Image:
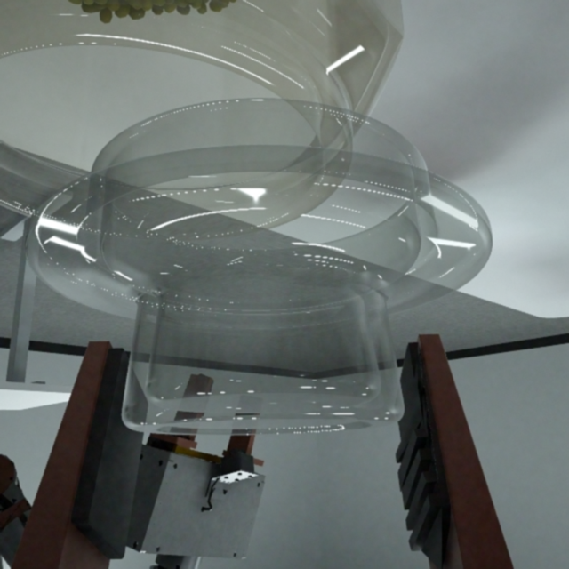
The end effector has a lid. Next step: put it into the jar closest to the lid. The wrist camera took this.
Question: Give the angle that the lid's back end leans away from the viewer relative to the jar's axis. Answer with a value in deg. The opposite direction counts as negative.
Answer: -1
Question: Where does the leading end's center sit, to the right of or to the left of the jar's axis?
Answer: Right
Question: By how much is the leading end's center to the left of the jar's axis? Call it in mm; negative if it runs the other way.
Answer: -27.3
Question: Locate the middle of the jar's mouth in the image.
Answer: (145, 170)
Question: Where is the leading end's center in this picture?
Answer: (261, 194)
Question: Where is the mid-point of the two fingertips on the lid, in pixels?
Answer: (266, 373)
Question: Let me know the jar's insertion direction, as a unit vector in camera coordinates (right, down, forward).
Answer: [-0.02, -0.96, 0.28]
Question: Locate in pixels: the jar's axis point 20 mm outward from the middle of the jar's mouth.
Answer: (140, 250)
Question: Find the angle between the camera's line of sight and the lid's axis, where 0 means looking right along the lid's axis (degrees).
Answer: 64°
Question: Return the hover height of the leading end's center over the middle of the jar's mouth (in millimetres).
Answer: 4.8 mm
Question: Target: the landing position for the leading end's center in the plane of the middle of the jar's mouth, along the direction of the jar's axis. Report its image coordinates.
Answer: (261, 176)
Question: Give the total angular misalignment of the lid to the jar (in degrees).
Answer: 1°
